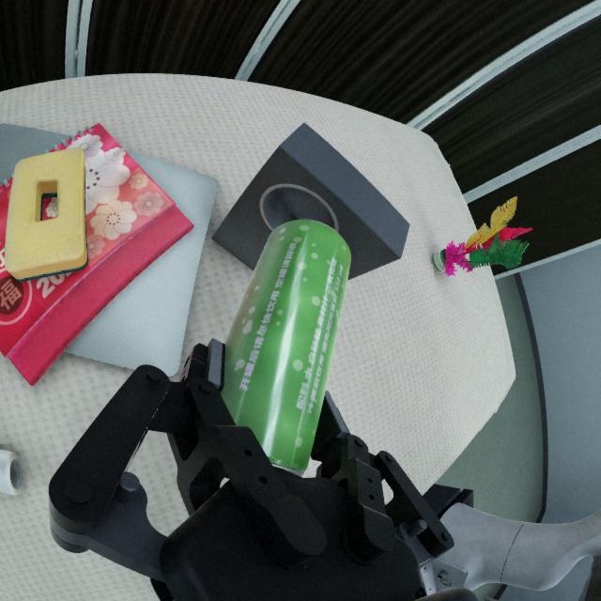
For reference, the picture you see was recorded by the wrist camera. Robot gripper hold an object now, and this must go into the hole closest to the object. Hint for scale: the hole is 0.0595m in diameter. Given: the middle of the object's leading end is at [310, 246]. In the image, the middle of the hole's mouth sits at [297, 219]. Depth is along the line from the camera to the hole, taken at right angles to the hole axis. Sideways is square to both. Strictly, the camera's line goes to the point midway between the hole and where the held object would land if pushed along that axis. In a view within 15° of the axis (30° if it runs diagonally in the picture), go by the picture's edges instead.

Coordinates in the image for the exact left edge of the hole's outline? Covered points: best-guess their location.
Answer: [264, 200]
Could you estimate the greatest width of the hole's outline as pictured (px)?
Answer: 78 px
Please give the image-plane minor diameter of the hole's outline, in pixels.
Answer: 51 px
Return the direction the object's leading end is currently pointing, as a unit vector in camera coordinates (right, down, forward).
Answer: [0.23, -0.81, 0.54]
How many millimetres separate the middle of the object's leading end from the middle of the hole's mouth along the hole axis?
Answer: 28 mm
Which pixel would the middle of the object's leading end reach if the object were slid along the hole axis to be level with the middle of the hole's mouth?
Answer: [325, 220]
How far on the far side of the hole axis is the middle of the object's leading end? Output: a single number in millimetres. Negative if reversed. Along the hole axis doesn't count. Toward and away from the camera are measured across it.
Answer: -15
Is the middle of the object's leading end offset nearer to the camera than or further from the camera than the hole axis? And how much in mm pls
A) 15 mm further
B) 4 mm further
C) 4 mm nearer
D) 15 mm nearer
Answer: D
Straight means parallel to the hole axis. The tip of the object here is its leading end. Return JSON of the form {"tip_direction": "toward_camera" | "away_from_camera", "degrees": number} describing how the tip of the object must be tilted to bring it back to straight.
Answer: {"tip_direction": "toward_camera", "degrees": 7}
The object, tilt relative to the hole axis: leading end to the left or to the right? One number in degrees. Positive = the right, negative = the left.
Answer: -8
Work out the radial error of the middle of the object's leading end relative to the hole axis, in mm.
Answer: 23 mm
